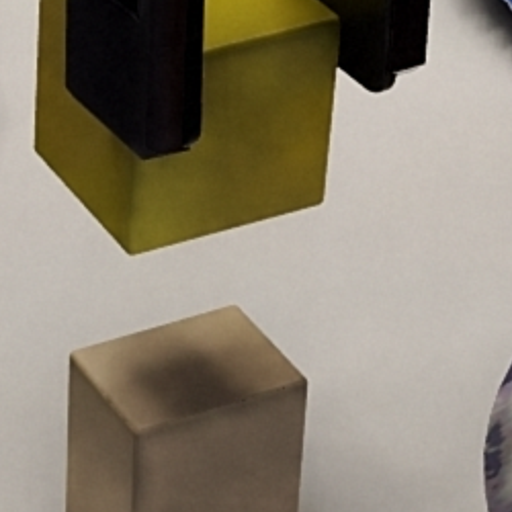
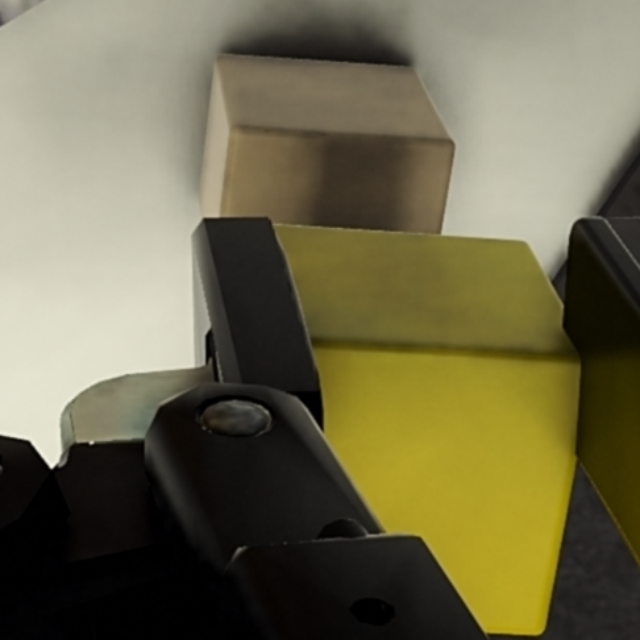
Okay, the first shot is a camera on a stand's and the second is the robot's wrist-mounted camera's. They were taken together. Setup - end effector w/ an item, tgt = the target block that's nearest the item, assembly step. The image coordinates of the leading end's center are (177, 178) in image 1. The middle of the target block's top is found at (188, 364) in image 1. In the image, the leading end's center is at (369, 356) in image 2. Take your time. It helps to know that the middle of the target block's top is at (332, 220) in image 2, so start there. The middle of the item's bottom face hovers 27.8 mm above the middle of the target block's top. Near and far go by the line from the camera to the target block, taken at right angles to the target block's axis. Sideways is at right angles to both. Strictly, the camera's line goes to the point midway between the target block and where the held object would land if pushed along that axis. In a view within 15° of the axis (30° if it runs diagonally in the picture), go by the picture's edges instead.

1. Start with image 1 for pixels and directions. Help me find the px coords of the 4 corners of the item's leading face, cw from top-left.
(30, 151), (222, 102), (327, 206), (129, 260)
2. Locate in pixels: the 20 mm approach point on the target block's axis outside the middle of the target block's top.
(189, 241)
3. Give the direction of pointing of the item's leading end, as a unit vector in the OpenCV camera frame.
[-0.03, 0.80, 0.60]
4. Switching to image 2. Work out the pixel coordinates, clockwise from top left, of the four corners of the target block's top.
(229, 126), (459, 142), (432, 311), (209, 297)
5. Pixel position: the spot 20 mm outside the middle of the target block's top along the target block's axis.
(362, 292)
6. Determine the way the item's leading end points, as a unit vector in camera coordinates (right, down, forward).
[-0.02, -0.31, 0.95]
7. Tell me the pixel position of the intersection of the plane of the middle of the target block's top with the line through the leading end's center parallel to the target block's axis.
(327, 250)
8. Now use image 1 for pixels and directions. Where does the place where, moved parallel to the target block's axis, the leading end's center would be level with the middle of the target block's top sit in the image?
(175, 349)
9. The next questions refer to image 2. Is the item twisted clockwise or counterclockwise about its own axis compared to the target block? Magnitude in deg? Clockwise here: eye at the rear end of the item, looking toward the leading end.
0°
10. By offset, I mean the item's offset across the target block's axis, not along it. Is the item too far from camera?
Yes
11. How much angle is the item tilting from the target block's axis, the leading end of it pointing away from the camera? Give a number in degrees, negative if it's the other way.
1
